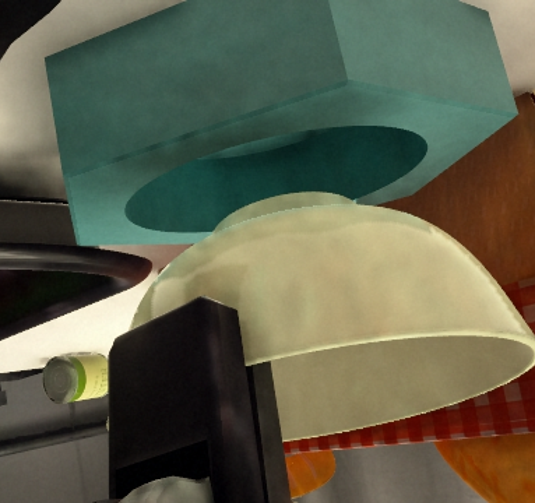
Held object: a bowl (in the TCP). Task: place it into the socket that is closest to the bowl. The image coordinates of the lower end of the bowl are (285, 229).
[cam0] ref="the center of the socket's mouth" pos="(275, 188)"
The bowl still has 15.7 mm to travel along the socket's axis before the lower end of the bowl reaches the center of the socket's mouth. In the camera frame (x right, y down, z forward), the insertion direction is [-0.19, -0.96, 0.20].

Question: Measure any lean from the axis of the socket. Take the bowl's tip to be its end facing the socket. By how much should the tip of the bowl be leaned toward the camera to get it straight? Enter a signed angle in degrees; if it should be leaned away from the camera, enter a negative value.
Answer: 13°

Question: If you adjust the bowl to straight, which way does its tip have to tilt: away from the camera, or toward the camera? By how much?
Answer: Toward the camera, 13 degrees

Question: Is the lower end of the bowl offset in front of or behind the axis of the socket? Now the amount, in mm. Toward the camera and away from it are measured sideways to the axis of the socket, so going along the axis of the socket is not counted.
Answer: 22.8 mm in front
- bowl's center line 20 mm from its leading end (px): (303, 317)
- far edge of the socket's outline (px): (282, 221)
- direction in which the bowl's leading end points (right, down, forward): [-0.15, -0.90, 0.40]
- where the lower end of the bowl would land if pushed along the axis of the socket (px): (270, 160)
